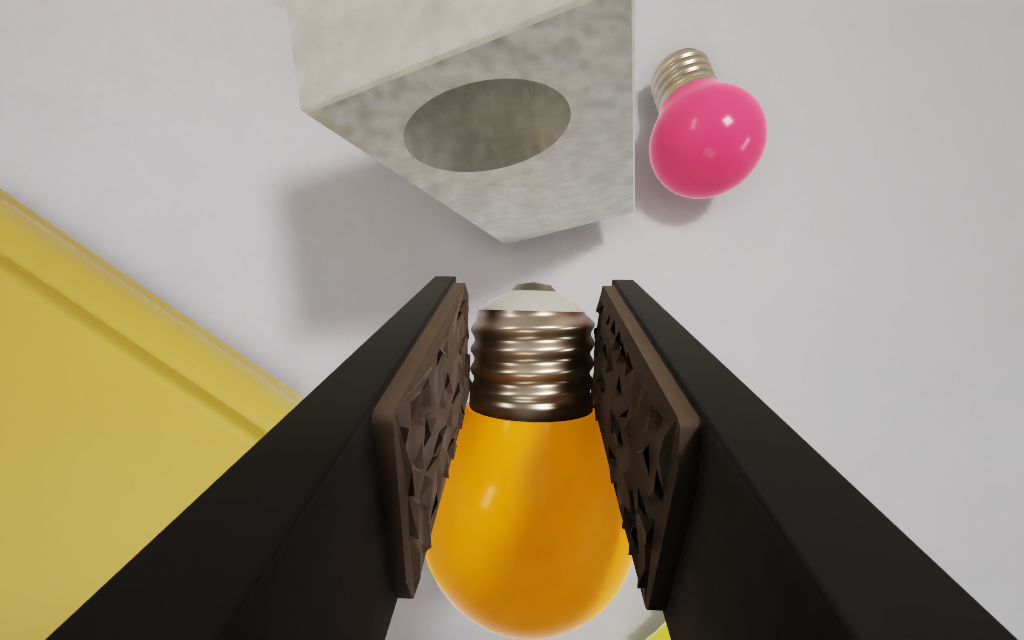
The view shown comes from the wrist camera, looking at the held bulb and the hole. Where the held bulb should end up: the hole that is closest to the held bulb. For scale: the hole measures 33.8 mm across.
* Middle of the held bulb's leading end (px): x=533, y=282
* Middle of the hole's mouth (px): x=488, y=134
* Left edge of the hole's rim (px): x=407, y=150
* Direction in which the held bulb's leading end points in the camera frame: [0.02, -1.00, -0.02]
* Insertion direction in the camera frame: [-0.17, -0.98, 0.07]
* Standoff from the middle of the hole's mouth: 31.3 mm
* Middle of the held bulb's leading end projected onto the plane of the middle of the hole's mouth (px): x=507, y=134
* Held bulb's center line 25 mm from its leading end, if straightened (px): x=556, y=405
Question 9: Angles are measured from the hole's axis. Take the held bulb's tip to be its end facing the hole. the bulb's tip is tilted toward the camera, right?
yes
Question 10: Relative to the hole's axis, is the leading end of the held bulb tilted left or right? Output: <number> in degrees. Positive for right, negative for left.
12
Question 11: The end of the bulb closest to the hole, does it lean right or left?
It leans right.
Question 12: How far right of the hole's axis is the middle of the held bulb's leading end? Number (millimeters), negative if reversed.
3.8
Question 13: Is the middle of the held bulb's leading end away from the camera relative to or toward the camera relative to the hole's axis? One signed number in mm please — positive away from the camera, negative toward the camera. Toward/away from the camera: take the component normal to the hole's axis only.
1.6
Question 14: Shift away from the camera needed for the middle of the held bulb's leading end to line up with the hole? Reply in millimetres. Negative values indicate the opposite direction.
-1.6
